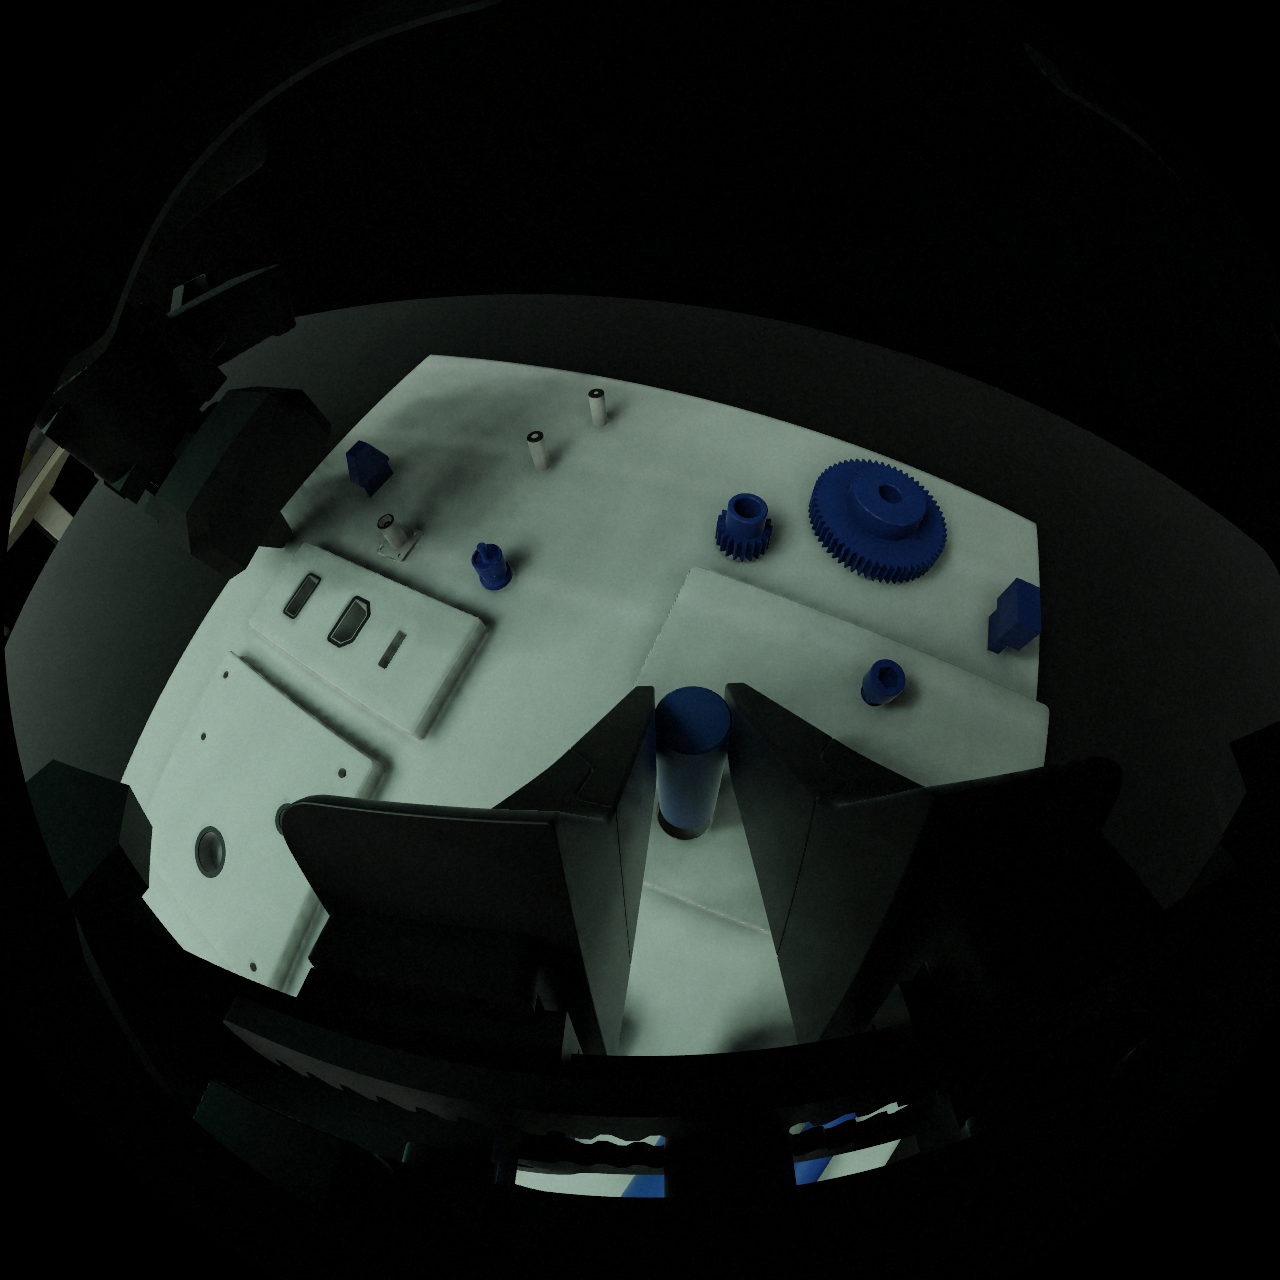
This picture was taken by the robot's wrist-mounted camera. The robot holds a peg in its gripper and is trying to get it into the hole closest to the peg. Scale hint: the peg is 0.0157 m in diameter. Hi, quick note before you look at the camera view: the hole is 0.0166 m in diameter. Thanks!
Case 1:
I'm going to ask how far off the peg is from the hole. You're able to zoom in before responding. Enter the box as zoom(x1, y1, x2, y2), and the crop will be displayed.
zoom(580, 700, 760, 880)
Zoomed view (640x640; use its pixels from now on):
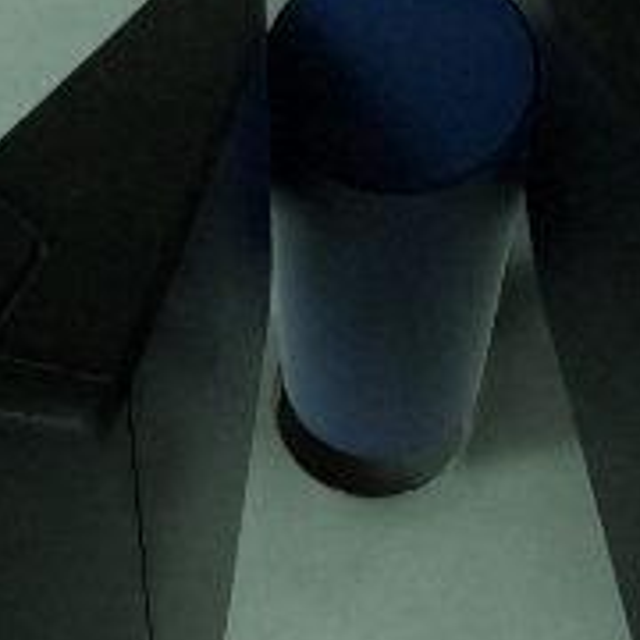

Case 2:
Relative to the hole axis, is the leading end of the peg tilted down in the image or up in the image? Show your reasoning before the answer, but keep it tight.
Leading end at (382, 367)
30 mm back along its center line: (393, 209)
If it were straight, that would be at (399, 303)
The difference has a component of 96.4 px up in the image
At about 15.21 px/mm, that's 96.4 / 15.21 = 6.3 mm
Its back end leans asin(6.3 / 30) = 12° that way, so its leading end points down in the image
=> down

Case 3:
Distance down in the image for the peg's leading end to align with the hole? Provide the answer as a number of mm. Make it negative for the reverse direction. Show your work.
Leading end at (382, 367), hole at (375, 396)
Gap along the axis ≈ 7.4 mm
Pushed straight in, it lands at (379, 379)
Its miss has a component of 17.3 px up in the image
Scale that way ≈ 11.76 px/mm
Offset = 17.3 / 11.76 = 1.5 mm
=> 1.5

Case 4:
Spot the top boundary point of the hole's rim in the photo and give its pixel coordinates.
(373, 298)

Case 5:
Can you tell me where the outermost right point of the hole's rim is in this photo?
(477, 393)

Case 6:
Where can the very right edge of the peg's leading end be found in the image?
(481, 364)

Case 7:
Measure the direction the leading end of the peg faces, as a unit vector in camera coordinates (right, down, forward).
[0.06, 0.62, 0.78]

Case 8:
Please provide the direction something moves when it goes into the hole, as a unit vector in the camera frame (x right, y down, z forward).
[0.05, 0.44, 0.90]
